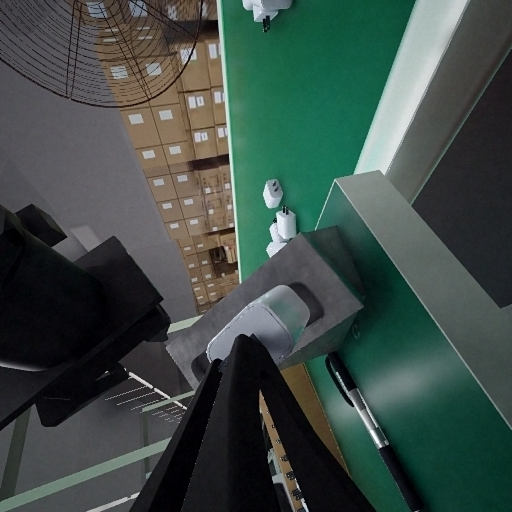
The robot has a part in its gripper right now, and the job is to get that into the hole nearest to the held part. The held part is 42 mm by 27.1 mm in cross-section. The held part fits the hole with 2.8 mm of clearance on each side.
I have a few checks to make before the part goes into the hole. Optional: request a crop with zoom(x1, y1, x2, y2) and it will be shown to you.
zoom(210, 210, 360, 360)
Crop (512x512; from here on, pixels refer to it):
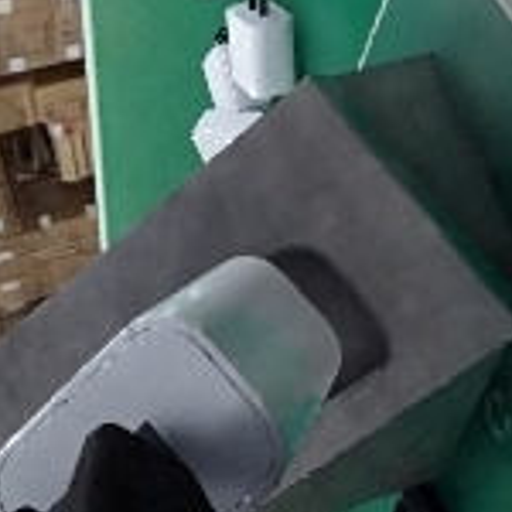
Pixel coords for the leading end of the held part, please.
(220, 371)
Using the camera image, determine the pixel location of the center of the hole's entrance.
(267, 356)
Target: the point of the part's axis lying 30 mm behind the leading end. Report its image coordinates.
(161, 434)
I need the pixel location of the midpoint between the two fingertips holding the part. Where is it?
(96, 486)
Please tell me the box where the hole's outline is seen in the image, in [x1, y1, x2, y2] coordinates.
[139, 226, 410, 480]
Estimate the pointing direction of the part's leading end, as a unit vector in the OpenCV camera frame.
[0.36, -0.07, 0.93]
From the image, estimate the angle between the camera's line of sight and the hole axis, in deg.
21°
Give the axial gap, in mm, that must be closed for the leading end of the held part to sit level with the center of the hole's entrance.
30.1 mm
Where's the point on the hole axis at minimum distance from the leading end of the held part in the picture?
(229, 406)
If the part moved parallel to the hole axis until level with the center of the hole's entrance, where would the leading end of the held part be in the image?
(260, 326)
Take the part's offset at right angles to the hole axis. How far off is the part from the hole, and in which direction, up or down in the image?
6.2 mm up
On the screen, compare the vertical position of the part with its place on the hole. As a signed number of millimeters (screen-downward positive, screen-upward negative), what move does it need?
+6.2 mm
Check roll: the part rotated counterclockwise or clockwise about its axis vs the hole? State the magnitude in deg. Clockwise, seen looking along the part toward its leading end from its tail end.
Counterclockwise, 5°
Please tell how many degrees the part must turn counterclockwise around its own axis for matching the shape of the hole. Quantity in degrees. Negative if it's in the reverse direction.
-5
